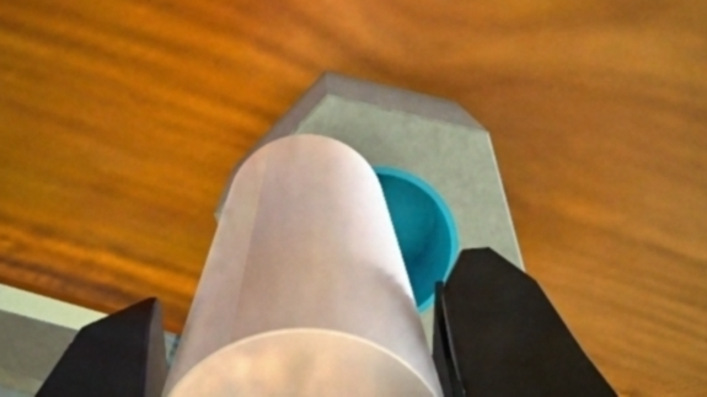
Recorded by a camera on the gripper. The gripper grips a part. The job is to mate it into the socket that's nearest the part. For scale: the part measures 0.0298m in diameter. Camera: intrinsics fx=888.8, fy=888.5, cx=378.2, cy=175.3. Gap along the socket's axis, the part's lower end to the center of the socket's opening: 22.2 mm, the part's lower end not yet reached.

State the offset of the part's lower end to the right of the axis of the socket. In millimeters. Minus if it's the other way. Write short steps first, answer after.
Leading end at (306, 210), socket at (374, 248)
Gap along the axis ≈ 22.2 mm
Pushed straight in, it lands at (307, 183)
Its miss has a component of 59.7 px to the left
Scale that way ≈ 4.61 px/mm
Offset = 59.7 / 4.61 = 13.0 mm
Final answer: -13.0
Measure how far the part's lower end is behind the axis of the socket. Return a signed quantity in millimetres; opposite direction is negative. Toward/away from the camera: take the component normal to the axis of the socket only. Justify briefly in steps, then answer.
Leading end at (306, 210), socket at (374, 248)
Gap along the axis ≈ 22.2 mm
Pushed straight in, it lands at (307, 183)
Its miss has a component of 72.7 px toward the viewer
Scale that way ≈ 4.43 px/mm
Offset = 72.7 / 4.43 = 16.4 mm
Final answer: -16.4
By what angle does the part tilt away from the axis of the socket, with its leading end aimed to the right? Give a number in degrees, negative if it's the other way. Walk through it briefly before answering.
Leading end at (306, 210)
50 mm back along its center line: (305, 313)
If it were straight, that would be at (303, 306)
The difference has a component of 0.9 px to the right
At about 7.37 px/mm, that's 0.9 / 7.37 = 0.1 mm
Its tail end leans asin(0.1 / 50) = 0° that way
Final answer: 0
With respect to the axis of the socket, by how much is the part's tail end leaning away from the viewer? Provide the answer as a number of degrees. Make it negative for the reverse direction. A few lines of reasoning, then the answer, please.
Leading end at (306, 210)
50 mm back along its center line: (305, 313)
If it were straight, that would be at (303, 306)
The difference has a component of 8.0 px away from the viewer
At about 6.91 px/mm, that's 8.0 / 6.91 = 1.2 mm
Its tail end leans asin(1.2 / 50) = 1° that way, so its leading end points toward the viewer
Final answer: 1
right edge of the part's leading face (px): (383, 201)
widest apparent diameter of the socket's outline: 154 px
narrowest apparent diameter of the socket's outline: 146 px
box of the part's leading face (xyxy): [227, 133, 384, 283]
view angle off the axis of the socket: 18°
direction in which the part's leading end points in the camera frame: [-0.07, -0.25, 0.97]
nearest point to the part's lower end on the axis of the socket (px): (382, 283)
